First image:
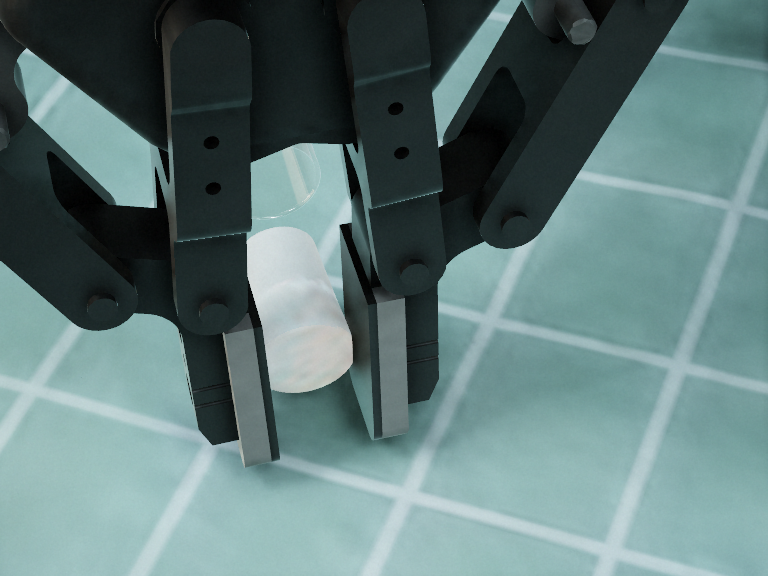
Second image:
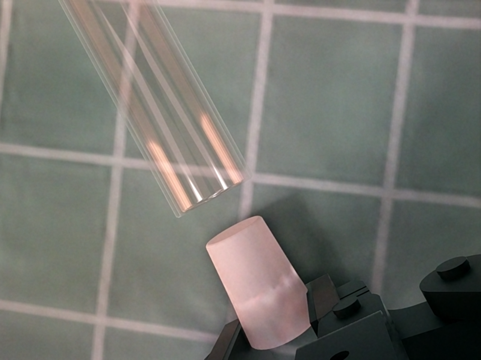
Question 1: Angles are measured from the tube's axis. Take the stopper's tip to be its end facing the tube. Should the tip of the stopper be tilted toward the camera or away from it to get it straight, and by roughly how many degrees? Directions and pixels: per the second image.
Away from the camera, 4°
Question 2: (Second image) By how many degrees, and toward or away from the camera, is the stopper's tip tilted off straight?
4 degrees, toward the camera.
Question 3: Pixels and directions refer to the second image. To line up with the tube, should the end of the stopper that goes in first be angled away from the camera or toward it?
away
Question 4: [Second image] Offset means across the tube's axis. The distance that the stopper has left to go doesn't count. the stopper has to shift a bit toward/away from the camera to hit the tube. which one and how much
toward, 10.4 mm
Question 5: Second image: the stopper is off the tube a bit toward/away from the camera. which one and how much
away, 10.4 mm
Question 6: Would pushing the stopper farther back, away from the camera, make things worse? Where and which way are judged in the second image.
Yes
